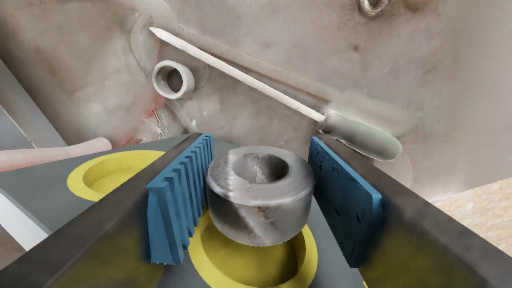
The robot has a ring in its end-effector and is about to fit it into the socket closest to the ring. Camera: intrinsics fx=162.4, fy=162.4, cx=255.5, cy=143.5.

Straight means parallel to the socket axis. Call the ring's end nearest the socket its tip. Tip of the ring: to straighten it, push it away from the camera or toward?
Toward
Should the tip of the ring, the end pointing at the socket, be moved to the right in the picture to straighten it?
No
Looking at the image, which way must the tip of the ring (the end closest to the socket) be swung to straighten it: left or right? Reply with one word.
left
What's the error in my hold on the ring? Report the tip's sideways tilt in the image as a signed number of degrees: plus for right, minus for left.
11°
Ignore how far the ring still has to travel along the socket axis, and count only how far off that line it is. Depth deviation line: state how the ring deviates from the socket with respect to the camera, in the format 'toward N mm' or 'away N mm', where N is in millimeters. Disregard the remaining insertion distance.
away 6.7 mm
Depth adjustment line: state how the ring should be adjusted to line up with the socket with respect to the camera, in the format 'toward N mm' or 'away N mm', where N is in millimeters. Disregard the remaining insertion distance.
toward 6.7 mm
